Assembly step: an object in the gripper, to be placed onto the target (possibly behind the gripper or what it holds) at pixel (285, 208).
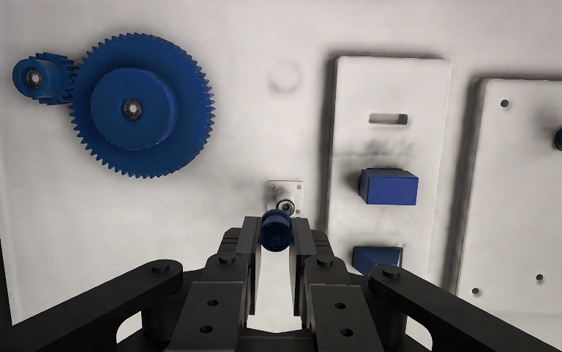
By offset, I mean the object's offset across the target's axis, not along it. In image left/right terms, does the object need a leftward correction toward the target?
No
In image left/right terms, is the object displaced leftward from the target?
Yes
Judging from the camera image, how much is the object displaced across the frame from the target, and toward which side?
4.1 mm toward the left
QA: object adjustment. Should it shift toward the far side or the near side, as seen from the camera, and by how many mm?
Near side, 6.7 mm
